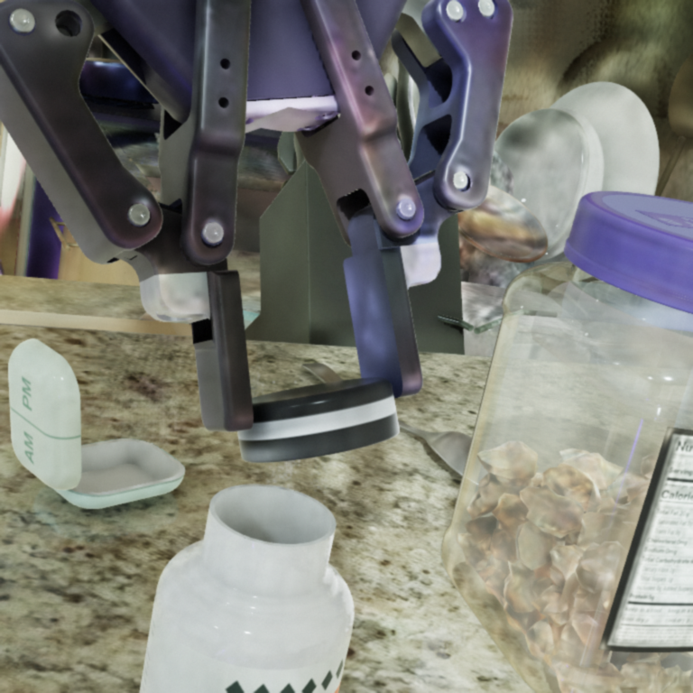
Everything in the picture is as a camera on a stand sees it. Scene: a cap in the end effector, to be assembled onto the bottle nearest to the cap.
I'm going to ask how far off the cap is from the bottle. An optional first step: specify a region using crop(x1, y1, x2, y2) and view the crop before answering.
crop(100, 340, 450, 690)
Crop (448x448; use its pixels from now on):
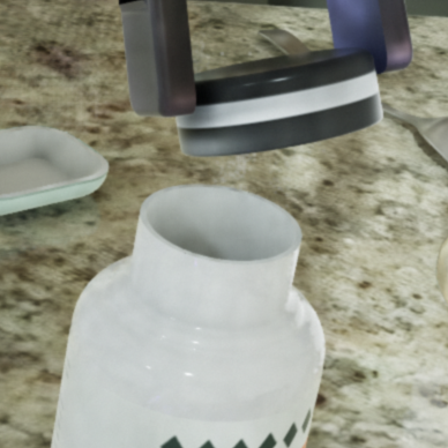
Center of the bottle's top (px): x=221, y=222
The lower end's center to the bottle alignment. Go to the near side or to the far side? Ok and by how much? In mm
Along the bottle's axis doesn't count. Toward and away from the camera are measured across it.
10.4 mm to the near side
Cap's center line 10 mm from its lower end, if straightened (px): x=292, y=88
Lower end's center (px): x=282, y=135
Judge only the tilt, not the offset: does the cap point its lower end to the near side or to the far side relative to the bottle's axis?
Near side
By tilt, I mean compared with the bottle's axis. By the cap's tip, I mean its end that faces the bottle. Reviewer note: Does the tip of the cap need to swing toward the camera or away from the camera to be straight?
The tip needs to swing 16.0° away from the camera.
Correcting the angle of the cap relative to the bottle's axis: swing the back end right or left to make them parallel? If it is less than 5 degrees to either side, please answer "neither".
Right
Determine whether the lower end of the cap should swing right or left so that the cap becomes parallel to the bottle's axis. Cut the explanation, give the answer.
Left
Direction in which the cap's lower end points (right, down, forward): [0.17, 0.99, 0.04]
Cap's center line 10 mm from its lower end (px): x=274, y=85
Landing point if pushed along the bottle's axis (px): x=268, y=206
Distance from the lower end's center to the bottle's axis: 13.3 mm
